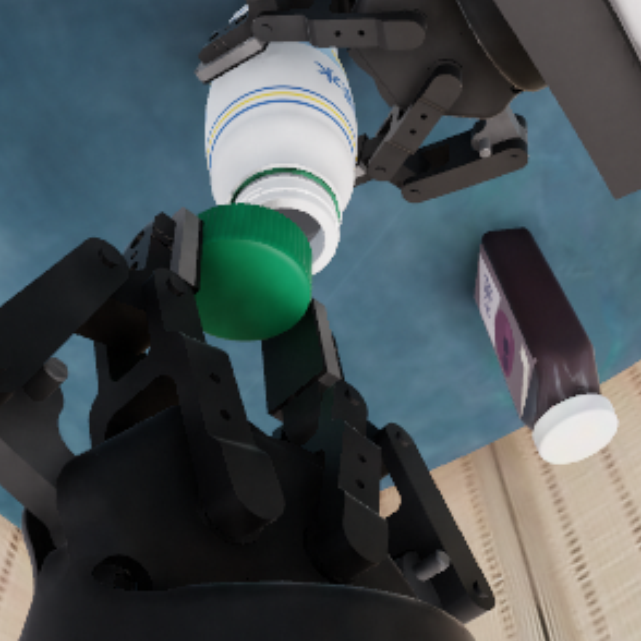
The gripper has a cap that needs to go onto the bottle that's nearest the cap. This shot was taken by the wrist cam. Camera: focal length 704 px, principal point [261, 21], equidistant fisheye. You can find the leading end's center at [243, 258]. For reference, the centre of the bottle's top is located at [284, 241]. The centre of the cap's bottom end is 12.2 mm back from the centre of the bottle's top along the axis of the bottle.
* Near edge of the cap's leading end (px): [242, 202]
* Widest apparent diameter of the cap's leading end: 138 px
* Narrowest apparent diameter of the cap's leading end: 104 px
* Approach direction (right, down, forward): [0.01, -0.29, 0.96]
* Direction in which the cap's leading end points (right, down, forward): [0.05, -0.34, 0.94]
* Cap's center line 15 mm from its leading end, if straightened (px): [241, 288]
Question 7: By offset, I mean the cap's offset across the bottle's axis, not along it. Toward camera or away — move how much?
2 mm away from the camera.
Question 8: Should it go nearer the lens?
No
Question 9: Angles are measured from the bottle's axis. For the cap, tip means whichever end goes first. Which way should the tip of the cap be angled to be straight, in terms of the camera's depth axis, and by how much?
Away from the camera, 3°
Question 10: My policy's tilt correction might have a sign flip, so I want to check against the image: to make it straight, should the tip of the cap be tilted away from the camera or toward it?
The tip should be tilted away from the camera.
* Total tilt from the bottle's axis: 4°
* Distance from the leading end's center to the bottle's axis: 13 mm
